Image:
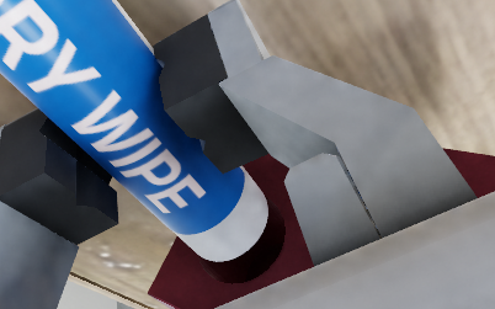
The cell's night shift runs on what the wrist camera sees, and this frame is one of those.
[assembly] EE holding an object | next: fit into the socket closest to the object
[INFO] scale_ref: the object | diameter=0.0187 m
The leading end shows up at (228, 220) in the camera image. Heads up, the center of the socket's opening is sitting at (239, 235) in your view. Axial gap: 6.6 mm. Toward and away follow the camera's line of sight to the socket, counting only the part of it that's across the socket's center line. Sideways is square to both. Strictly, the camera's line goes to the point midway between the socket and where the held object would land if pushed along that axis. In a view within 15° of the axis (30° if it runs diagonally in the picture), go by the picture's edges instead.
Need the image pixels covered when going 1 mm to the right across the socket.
4.6

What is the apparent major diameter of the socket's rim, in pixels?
97

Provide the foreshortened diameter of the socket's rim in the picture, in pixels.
81

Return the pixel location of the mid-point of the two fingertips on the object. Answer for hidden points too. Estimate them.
(129, 88)

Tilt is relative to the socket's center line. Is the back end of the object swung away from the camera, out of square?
Yes

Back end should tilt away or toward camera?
toward

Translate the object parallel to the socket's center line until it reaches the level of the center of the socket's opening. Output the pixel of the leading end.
(240, 233)

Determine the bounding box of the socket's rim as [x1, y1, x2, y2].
[196, 192, 284, 283]

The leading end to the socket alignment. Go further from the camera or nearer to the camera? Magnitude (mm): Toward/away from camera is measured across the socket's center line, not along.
0.1 mm nearer

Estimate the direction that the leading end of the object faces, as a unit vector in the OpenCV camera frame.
[0.46, 0.64, 0.61]

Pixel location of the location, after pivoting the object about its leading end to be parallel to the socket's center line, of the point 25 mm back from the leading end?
(169, 157)

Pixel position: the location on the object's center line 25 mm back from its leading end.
(165, 151)

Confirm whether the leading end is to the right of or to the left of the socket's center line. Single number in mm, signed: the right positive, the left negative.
0.5

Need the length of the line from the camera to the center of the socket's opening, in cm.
10.8 cm
